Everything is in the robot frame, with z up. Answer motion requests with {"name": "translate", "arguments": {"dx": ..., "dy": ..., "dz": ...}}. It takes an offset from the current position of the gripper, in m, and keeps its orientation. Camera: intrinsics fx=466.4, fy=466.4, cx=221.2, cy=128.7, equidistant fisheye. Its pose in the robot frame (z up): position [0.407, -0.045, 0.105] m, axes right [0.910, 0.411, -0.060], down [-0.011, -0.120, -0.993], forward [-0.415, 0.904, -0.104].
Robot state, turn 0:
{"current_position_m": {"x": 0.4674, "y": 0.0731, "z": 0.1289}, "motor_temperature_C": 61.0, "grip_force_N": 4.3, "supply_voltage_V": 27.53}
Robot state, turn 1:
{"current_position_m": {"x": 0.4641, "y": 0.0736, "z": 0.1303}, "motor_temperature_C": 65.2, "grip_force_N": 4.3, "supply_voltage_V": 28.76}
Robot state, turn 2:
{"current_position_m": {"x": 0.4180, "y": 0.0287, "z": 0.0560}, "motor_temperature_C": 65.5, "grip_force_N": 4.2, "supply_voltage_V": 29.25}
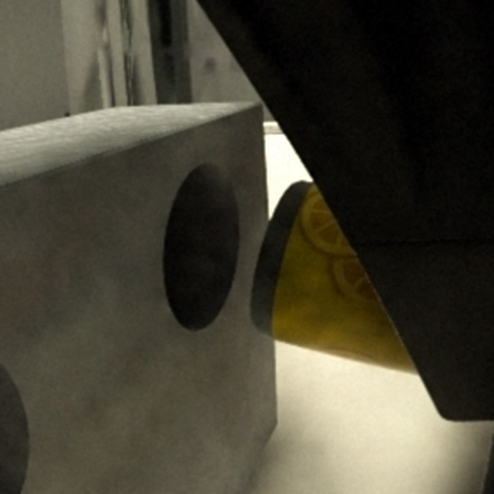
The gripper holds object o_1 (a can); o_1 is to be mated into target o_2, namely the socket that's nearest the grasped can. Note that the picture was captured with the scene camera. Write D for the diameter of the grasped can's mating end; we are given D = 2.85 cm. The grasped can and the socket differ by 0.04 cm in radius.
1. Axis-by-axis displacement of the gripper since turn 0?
{"x": -0.0494, "y": -0.0444, "z": -0.0729}
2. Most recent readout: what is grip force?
4.2 N
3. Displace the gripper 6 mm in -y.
{"name": "translate", "arguments": {"dx": 0.0000, "dy": -0.0060, "dz": 0.0000}}
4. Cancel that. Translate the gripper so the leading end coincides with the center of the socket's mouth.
{"name": "translate", "arguments": {"dx": -0.0111, "dy": -0.0054, "dz": 0.0028}}
